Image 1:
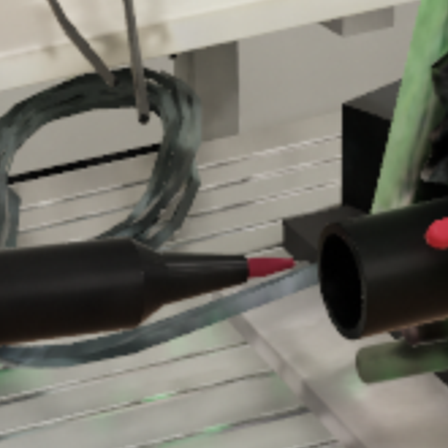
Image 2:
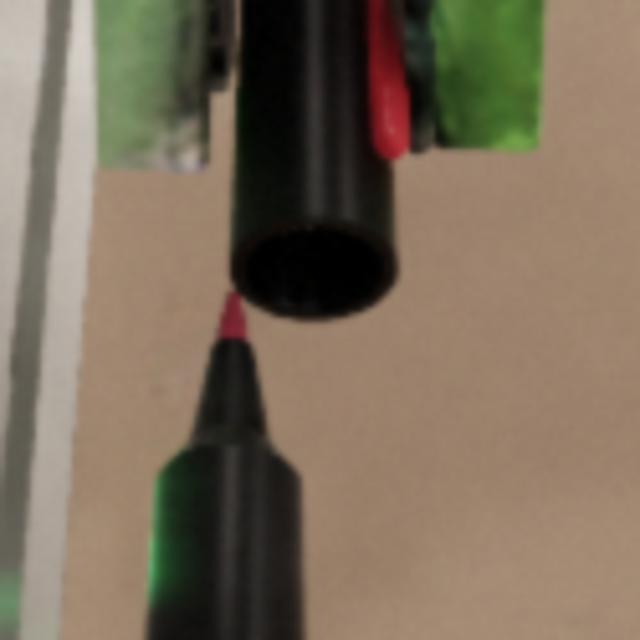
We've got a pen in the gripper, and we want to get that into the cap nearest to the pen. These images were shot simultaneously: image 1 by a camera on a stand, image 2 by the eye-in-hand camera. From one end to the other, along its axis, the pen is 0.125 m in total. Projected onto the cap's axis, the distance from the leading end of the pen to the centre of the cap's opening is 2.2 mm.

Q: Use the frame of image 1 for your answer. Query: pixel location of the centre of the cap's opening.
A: [341, 282]

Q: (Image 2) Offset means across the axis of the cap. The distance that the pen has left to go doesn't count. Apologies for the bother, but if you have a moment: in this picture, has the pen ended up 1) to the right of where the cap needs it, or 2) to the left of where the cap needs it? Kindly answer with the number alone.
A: 2

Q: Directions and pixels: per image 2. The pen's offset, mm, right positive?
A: -5.0 mm

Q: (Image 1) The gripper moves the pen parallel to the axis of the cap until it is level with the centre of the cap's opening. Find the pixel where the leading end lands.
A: [318, 257]

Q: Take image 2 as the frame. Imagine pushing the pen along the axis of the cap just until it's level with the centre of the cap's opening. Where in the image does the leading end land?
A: [234, 266]

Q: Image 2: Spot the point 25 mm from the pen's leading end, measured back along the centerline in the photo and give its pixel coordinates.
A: [226, 616]

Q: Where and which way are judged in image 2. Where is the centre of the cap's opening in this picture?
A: [313, 271]

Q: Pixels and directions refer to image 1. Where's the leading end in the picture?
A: [295, 263]

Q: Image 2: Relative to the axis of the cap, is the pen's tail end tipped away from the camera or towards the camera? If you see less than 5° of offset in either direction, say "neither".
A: Towards

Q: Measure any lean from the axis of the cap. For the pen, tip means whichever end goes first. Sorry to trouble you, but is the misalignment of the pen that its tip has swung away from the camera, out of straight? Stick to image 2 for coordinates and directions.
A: Yes

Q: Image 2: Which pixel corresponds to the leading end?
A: [233, 294]

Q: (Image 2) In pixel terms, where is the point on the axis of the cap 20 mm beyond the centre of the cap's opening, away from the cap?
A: [315, 540]

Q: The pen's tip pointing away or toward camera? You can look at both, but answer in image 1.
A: away

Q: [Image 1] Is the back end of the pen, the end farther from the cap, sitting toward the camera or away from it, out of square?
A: Toward the camera
